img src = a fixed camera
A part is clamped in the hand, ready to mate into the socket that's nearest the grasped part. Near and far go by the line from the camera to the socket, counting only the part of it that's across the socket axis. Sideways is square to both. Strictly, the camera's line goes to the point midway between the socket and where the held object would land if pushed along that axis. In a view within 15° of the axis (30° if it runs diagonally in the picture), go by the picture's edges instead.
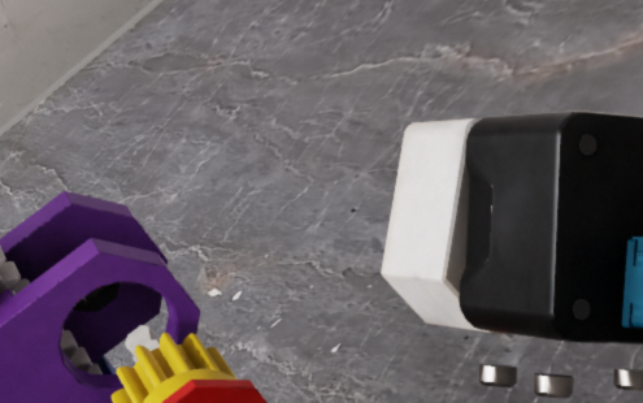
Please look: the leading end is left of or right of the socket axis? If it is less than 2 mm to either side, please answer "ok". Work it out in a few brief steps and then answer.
Leading end at (139, 335), socket at (90, 284)
Gap along the axis ≈ 32.6 mm
Pushed straight in, it lands at (104, 273)
Its miss has a component of 17.0 px right
Scale that way ≈ 3.98 px/mm
Offset = 17.0 / 3.98 = 4.3 mm
So: Right
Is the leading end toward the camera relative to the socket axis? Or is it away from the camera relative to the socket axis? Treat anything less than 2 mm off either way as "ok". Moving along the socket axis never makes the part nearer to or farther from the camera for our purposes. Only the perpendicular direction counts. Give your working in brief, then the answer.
Leading end at (139, 335), socket at (90, 284)
Gap along the axis ≈ 32.6 mm
Pushed straight in, it lands at (104, 273)
Its miss has a component of 2.6 px toward the camera
Scale that way ≈ 3.42 px/mm
Offset = 2.6 / 3.42 = 0.8 mm
So: ok
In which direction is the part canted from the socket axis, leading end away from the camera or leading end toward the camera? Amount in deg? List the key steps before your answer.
Leading end at (139, 335)
20 mm back along its center line: (164, 378)
If it were straight, that would be at (162, 378)
The difference has a component of 1.3 px away from the camera
At about 3.69 px/mm, that's 1.3 / 3.69 = 0.4 mm
Its tail end leans asin(0.4 / 20) = 1° that way, so its leading end points toward the camera
So: Toward, 1°
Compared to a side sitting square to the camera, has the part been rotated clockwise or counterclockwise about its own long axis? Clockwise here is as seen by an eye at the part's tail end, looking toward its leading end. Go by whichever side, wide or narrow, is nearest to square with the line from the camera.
Counterclockwise
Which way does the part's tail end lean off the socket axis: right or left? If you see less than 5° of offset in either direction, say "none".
none
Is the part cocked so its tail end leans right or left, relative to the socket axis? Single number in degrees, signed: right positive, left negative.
+1
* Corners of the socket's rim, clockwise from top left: (70, 283), (95, 265), (110, 286), (86, 303)
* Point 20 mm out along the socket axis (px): (110, 321)
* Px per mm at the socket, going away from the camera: 3.4
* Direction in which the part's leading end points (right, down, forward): [-0.30, -0.36, 0.88]
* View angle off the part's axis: 34°
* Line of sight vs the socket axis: 31°
